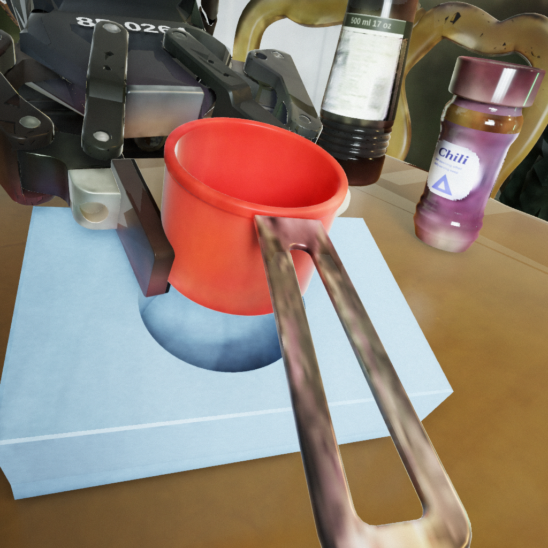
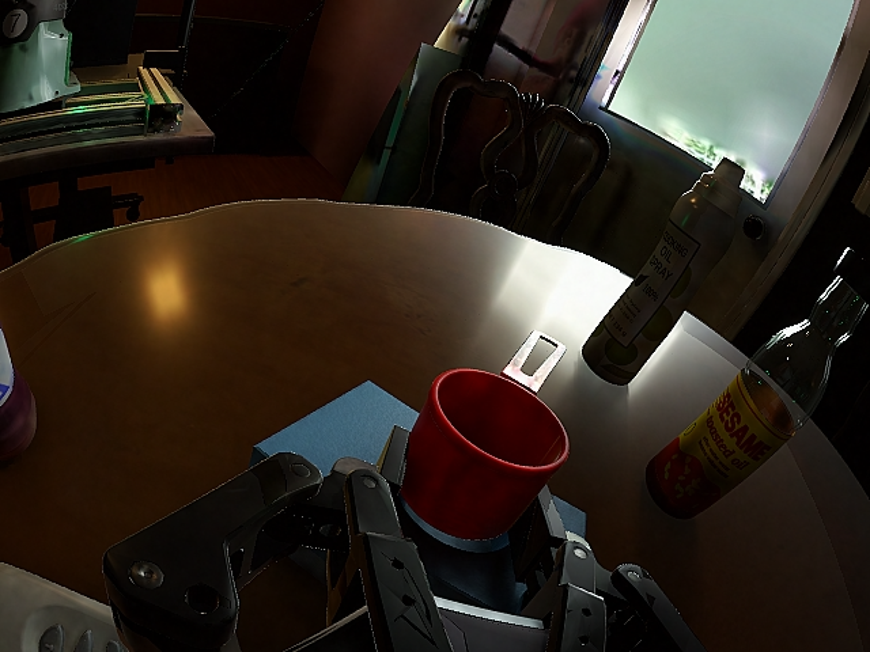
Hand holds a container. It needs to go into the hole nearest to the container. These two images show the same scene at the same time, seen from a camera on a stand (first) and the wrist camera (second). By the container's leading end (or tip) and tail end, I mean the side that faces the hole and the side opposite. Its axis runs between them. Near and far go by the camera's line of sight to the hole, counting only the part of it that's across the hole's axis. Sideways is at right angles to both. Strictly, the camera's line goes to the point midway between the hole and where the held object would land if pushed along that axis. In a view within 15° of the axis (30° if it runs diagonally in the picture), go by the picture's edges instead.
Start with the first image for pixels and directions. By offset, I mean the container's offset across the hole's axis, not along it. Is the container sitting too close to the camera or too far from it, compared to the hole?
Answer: Too far
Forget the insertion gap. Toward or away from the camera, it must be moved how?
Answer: Toward the camera
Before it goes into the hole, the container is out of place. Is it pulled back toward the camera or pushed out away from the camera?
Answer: Pushed out
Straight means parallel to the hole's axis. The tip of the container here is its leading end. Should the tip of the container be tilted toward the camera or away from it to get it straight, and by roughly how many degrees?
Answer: Away from the camera, 6°
